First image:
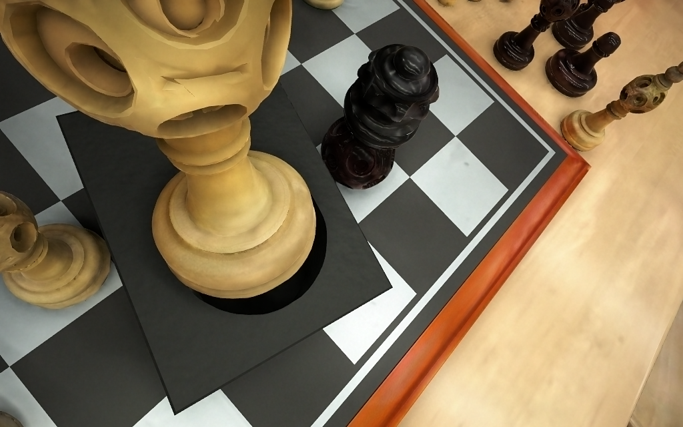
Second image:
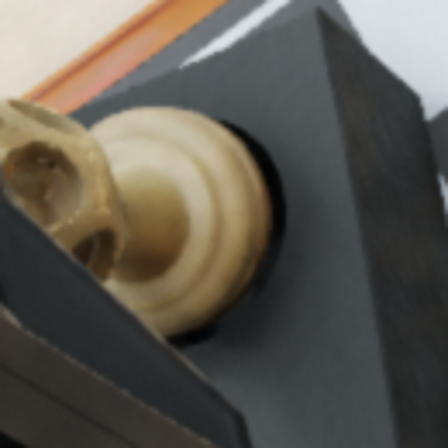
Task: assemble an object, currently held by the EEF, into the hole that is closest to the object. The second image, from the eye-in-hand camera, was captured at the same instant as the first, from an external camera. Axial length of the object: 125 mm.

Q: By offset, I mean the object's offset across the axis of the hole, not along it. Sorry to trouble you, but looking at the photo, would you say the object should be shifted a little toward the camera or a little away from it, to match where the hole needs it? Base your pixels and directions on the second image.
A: away
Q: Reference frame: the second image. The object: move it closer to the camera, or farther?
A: Farther
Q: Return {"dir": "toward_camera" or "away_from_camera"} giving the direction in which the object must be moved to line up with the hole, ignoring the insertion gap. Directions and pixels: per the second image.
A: {"dir": "away_from_camera"}
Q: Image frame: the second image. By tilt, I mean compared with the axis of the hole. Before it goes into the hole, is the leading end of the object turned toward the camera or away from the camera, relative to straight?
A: away
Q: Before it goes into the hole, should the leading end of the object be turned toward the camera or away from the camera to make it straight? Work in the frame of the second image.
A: toward
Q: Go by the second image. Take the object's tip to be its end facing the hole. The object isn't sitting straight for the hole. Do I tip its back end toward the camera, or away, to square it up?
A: Away
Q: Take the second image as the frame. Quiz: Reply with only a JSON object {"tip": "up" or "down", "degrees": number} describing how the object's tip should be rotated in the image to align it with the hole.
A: {"tip": "down", "degrees": 10}
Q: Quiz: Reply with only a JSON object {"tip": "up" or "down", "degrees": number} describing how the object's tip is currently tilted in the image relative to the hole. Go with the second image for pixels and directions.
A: {"tip": "up", "degrees": 10}
